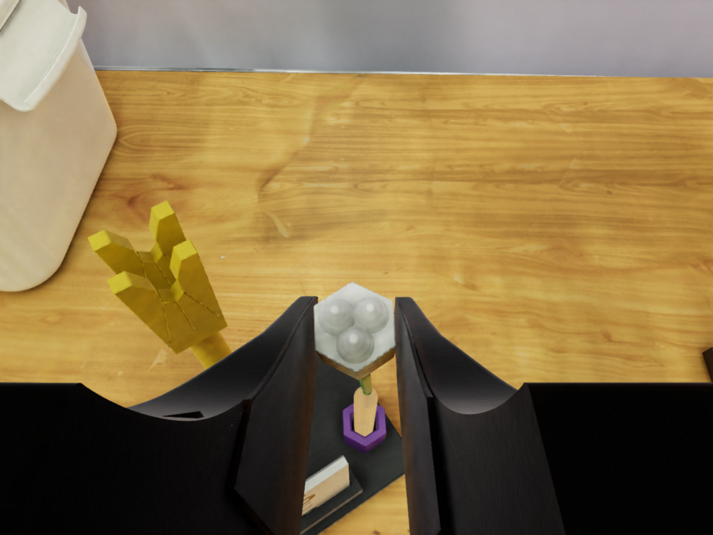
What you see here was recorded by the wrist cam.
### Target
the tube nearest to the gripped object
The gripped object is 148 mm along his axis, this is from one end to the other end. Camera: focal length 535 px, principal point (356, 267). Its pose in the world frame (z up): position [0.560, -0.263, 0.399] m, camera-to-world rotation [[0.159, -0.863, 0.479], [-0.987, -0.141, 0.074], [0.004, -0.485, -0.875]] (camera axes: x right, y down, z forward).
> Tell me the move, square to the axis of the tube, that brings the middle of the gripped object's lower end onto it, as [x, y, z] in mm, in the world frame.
[2.4, 0.7, 0.0]
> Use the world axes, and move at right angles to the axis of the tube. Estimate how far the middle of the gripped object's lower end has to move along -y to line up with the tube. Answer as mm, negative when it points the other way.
-0.7
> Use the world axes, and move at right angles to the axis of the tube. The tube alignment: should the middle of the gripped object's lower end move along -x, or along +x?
+x
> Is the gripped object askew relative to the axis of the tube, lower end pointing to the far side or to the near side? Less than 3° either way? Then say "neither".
far side
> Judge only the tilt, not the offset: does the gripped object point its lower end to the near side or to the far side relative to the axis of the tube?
far side
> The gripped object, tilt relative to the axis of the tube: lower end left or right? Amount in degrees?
right, 2°
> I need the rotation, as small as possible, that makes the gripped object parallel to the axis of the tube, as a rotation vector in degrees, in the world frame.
[1, 10, 0]
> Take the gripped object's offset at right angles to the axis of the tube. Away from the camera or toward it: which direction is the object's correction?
Away from the camera.
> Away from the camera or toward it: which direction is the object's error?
Toward the camera.
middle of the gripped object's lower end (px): (367, 390)
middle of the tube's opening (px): (365, 397)
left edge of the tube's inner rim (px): (355, 396)
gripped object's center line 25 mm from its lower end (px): (366, 384)
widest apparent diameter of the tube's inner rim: 20 px
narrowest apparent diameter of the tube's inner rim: 20 px
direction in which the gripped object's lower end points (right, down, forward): [0.04, 0.33, 0.94]
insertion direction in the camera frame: [0.00, 0.48, 0.87]
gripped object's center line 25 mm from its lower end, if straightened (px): (368, 374)
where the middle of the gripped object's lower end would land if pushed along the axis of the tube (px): (366, 402)
